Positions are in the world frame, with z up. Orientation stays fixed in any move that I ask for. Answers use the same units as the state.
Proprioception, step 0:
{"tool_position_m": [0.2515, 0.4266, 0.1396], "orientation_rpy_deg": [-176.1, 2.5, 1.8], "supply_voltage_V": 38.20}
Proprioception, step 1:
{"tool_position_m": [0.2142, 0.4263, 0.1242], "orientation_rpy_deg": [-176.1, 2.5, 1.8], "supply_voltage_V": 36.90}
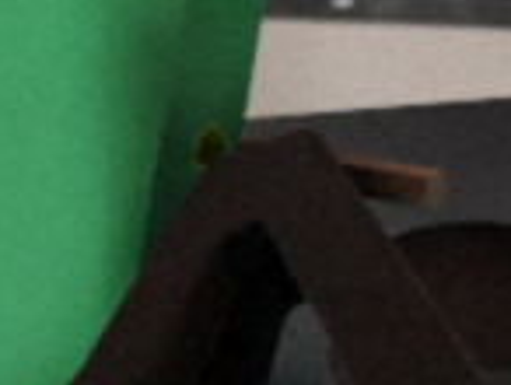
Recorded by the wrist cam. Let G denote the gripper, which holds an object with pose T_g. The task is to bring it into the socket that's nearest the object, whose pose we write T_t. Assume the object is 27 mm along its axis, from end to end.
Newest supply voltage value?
36.90 V

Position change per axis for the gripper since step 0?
[-0.0373, -0.0003, -0.0154]
